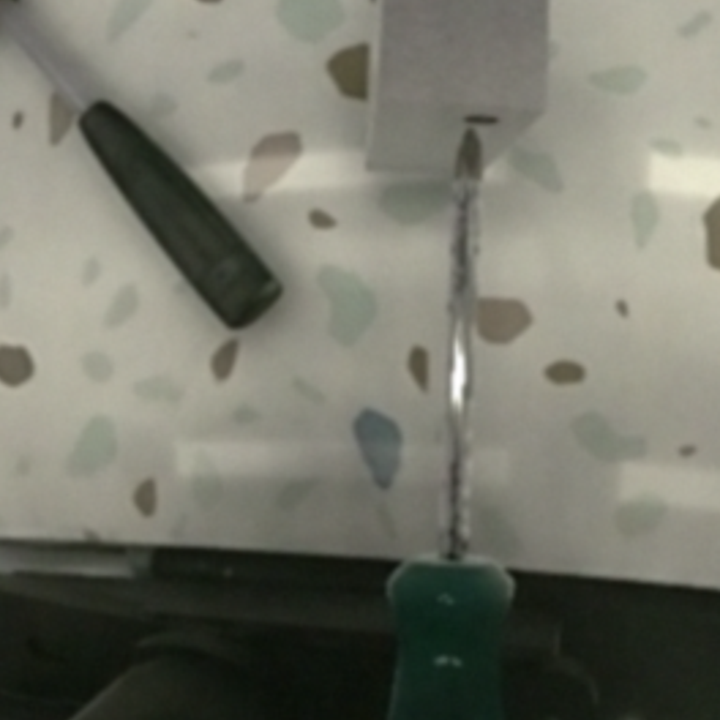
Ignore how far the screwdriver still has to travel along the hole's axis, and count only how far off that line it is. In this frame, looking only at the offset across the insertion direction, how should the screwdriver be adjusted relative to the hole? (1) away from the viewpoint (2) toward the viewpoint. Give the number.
1
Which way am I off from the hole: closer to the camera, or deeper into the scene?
Closer to the camera.
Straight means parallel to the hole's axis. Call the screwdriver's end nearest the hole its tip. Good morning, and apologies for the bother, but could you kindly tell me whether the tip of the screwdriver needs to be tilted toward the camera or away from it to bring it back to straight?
Toward
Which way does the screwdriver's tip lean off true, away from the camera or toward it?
Away
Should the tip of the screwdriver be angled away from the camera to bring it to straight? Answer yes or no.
no
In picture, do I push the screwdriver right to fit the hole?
Yes
